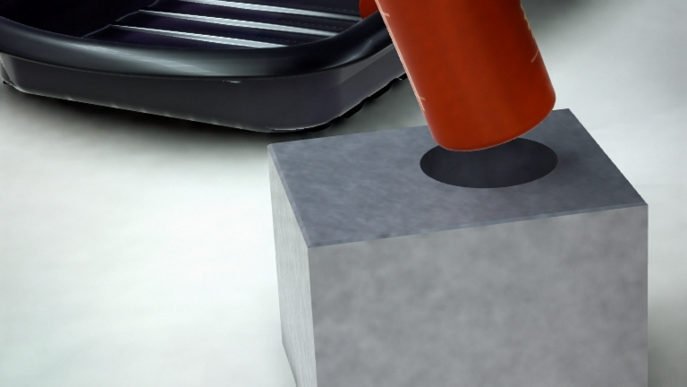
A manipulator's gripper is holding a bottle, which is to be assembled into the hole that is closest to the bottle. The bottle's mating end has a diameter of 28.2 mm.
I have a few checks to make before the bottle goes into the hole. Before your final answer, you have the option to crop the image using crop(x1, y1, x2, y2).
crop(350, 0, 650, 300)
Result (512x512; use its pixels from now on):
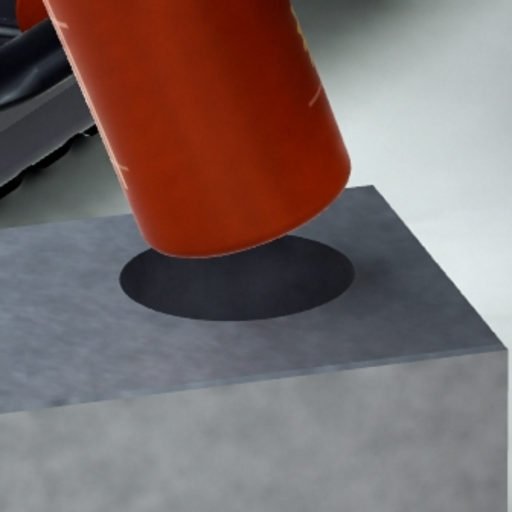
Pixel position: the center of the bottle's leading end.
[252, 209]
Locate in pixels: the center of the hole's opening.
[236, 274]
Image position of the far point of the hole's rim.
[235, 231]
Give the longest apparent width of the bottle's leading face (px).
217
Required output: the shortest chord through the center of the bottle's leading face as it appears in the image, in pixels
86
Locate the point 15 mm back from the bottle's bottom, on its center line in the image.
[211, 106]
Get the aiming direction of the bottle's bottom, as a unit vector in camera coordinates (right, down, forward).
[0.37, 0.84, 0.40]
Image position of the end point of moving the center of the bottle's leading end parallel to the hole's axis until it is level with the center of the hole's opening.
[254, 276]
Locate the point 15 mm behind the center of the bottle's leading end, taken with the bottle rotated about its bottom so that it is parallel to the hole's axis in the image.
[249, 97]
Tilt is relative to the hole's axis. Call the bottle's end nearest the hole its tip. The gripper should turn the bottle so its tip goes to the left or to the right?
So the tip goes to the left.
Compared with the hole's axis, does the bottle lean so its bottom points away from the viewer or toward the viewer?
Away
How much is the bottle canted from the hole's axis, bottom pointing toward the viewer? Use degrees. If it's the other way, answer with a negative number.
-3
